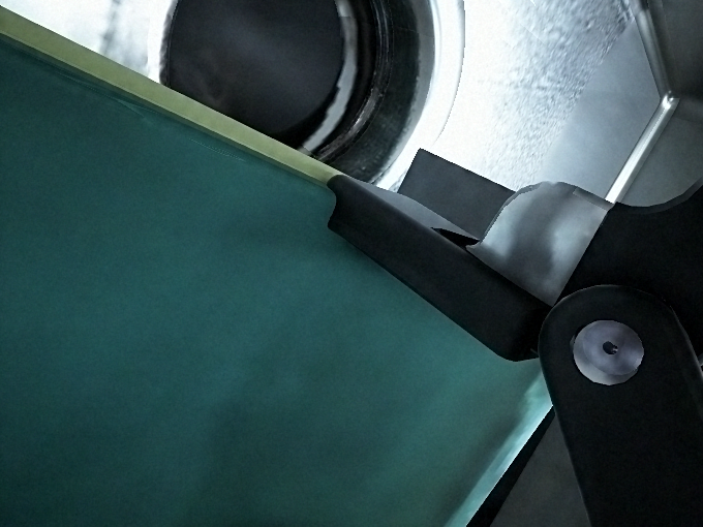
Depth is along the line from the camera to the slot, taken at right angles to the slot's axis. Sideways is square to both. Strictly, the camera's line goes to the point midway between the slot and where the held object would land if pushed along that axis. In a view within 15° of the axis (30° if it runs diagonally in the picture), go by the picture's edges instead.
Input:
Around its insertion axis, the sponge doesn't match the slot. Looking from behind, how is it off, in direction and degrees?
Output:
Clockwise by 4°
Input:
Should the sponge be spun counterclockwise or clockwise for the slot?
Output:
Counterclockwise
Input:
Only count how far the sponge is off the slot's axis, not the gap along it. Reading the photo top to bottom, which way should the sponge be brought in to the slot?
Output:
Toward the bottom
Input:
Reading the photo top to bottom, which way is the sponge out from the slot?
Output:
Toward the top
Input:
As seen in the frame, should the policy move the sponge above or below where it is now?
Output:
Below
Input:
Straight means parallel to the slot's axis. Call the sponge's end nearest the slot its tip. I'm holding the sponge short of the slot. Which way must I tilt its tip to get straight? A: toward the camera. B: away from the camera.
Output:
B
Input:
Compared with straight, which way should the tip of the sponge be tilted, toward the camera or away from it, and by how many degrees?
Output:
Away from the camera, 10°
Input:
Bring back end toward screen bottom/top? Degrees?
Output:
Toward screen bottom, 17°
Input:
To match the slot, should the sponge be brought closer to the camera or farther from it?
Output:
Farther
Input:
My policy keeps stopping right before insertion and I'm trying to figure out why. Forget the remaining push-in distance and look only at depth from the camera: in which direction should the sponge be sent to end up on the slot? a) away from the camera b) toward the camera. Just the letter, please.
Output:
a
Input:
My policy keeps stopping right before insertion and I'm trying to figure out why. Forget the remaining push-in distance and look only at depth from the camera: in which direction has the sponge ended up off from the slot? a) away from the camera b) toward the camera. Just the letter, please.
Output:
b
